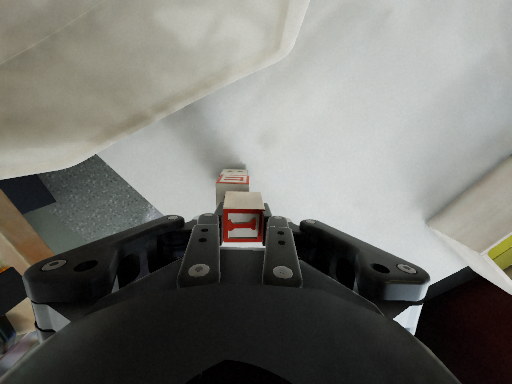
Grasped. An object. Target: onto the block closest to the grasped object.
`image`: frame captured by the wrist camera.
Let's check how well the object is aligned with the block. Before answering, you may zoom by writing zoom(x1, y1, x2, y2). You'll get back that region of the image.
zoom(200, 140, 300, 240)
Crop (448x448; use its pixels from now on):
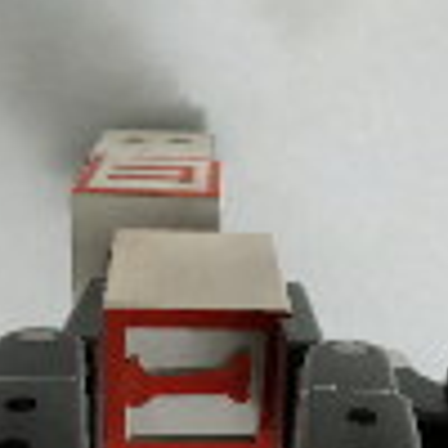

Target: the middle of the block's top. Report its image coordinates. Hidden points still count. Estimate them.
(145, 264)

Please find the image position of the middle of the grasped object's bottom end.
(192, 298)

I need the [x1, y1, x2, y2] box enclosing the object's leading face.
[115, 227, 273, 362]

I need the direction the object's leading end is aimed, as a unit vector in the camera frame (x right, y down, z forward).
[-0.08, -0.42, 0.90]

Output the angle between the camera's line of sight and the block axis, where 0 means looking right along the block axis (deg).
22.3 deg

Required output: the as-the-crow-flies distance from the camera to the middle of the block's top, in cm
16.4 cm

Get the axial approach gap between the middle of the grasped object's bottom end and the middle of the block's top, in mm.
5 mm

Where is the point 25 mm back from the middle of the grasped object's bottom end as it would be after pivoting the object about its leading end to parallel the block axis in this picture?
(186, 358)

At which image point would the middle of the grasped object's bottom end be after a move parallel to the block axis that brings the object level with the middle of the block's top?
(193, 288)

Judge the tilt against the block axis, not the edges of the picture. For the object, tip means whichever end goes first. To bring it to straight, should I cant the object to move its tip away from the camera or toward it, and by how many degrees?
Tip away from the camera, 4.8°

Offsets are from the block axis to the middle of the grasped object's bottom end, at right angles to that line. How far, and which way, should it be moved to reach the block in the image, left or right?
11 mm left

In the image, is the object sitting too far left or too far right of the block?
Right

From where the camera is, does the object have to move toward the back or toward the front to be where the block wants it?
front

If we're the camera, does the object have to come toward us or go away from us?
toward us

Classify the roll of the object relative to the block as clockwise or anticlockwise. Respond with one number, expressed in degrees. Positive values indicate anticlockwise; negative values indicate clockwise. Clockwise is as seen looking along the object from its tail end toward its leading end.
-0.5

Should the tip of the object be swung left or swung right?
It should be swung right.

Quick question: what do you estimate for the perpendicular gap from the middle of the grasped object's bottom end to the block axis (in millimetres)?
11 mm
